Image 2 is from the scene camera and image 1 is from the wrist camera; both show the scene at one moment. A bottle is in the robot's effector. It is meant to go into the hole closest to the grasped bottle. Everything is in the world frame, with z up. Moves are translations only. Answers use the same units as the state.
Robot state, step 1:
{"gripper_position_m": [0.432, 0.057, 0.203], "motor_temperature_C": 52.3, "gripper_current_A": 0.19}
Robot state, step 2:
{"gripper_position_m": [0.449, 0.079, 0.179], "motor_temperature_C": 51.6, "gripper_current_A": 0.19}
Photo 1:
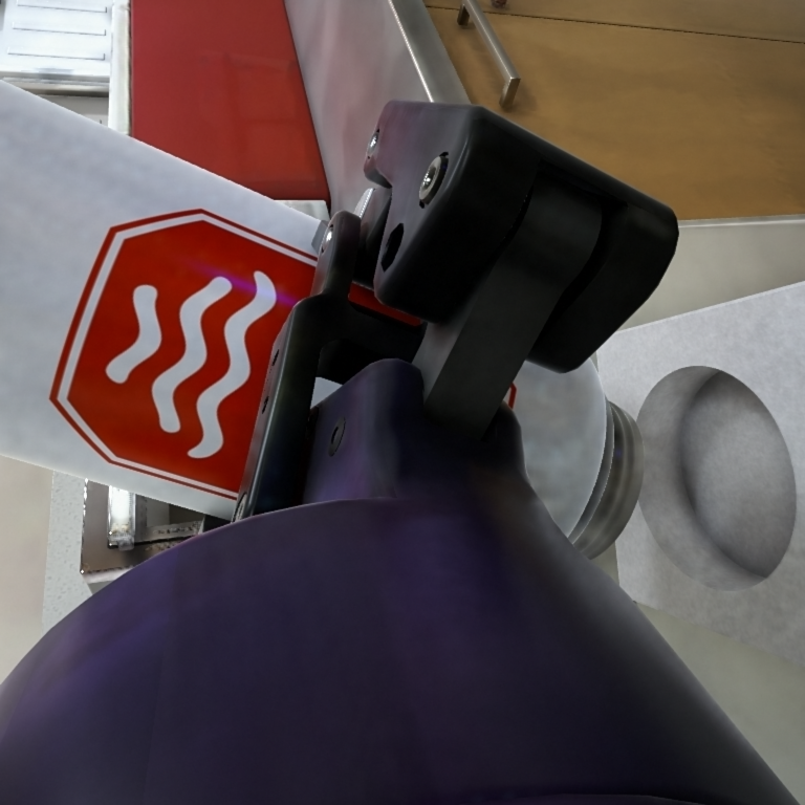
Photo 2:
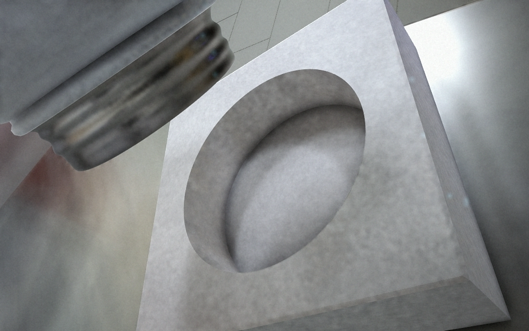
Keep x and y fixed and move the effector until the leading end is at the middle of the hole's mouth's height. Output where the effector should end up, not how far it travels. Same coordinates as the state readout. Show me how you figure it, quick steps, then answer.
Now at [0.449, 0.079, 0.179]
Move by [0.000, 0.000, -0.039]
x: 0.449 + 0.000 = 0.449
y: 0.079 + 0.000 = 0.079
z: 0.179 - 0.039 = 0.140
Answer: [0.449, 0.079, 0.140]
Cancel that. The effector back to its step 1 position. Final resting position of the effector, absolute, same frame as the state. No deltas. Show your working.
Now at [0.449, 0.079, 0.179]
Move by [-0.017, -0.022, 0.024]
x: 0.449 - 0.017 = 0.432
y: 0.079 - 0.022 = 0.057
z: 0.179 + 0.024 = 0.203
Answer: [0.432, 0.057, 0.203]
